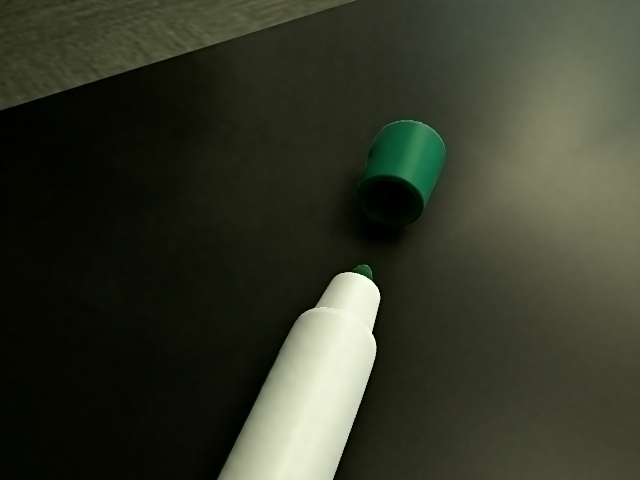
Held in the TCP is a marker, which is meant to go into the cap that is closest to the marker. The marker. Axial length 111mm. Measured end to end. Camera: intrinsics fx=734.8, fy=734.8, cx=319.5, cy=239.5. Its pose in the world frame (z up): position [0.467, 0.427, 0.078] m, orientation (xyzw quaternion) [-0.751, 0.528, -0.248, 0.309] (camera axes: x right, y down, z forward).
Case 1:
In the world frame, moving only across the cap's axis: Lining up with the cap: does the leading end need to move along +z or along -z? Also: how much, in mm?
1.5 mm +z

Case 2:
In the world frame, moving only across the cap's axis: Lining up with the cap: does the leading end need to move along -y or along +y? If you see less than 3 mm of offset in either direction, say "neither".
neither

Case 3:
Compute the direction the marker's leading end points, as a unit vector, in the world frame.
[1.00, 0.00, -0.03]

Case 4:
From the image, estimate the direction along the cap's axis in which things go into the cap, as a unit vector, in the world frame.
[1.00, 0.00, 0.01]

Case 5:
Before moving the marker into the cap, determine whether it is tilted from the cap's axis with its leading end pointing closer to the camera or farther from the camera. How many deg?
2° farther

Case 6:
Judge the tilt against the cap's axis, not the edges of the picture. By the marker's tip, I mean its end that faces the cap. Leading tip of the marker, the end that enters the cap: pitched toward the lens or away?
Away

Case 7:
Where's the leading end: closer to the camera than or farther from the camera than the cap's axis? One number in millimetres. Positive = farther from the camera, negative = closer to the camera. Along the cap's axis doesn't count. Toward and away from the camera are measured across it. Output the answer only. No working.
1.4

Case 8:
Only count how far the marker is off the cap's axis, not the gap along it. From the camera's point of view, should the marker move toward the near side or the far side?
Toward the near side.

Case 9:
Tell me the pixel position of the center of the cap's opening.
[389, 202]

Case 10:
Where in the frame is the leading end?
[364, 269]

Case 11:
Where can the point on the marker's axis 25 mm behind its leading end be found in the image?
[329, 352]

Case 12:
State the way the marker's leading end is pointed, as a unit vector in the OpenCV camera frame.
[0.32, -0.62, 0.72]

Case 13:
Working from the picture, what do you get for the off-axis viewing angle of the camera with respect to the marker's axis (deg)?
45

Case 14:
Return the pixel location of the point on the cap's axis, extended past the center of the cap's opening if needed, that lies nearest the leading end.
[363, 264]

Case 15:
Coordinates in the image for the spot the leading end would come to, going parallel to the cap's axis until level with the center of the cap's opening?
[390, 207]
